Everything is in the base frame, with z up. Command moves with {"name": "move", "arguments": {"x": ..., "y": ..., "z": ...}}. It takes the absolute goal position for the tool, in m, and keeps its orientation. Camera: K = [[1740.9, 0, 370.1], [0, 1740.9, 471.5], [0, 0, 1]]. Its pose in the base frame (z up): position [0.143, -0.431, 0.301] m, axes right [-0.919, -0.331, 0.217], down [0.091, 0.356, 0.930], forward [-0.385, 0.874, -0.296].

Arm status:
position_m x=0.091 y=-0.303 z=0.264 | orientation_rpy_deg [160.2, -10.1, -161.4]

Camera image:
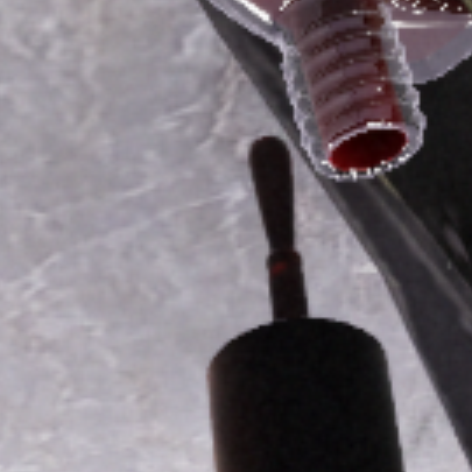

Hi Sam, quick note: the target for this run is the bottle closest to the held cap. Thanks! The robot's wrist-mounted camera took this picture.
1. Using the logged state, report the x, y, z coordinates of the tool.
x=0.091 y=-0.303 z=0.264
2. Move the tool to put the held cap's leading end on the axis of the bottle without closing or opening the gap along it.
{"name": "move", "arguments": {"x": 0.080, "y": -0.300, "z": 0.264}}
